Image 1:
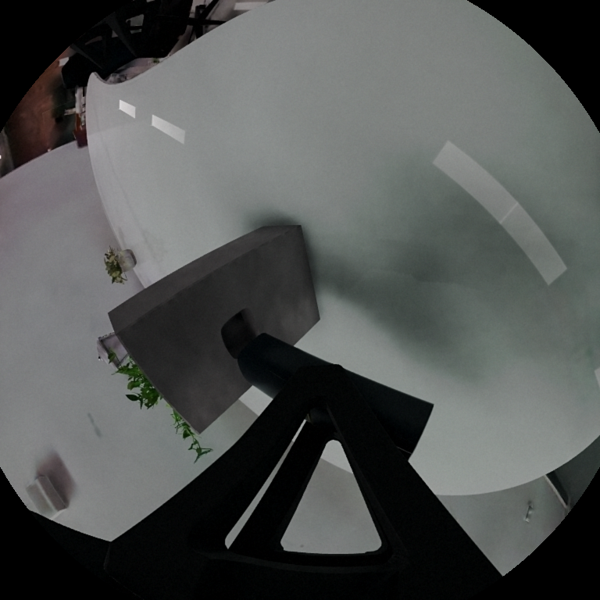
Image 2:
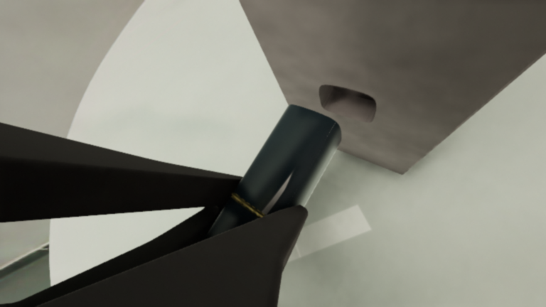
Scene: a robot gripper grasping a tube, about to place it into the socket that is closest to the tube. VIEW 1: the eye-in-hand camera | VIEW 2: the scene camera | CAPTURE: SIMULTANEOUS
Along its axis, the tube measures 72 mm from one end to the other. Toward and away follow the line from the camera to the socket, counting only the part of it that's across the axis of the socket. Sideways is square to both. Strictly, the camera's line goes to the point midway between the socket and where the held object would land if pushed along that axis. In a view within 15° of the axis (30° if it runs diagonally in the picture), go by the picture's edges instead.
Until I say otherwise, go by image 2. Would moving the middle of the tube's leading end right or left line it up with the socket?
right

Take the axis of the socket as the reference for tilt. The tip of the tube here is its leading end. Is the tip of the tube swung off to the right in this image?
Yes.

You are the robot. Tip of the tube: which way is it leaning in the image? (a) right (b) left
a

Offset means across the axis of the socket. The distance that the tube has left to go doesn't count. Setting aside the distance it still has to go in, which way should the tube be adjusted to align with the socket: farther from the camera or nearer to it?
Farther

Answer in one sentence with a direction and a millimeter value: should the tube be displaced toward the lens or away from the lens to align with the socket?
It should be displaced 2 mm away from the lens.
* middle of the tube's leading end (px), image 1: [256, 359]
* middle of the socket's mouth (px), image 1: [241, 334]
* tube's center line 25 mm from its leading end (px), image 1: [300, 384]
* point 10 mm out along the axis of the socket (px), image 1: [255, 341]
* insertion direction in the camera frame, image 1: [-0.77, -0.18, 0.61]
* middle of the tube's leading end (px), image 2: [314, 122]
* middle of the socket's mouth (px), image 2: [345, 104]
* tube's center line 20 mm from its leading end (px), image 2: [287, 168]
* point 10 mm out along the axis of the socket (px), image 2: [334, 126]
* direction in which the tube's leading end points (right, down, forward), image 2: [0.52, -0.84, 0.14]
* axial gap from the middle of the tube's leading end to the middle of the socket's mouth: 13 mm
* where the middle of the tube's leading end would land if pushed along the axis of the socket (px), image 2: [330, 93]
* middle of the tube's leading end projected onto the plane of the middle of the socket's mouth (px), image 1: [239, 349]
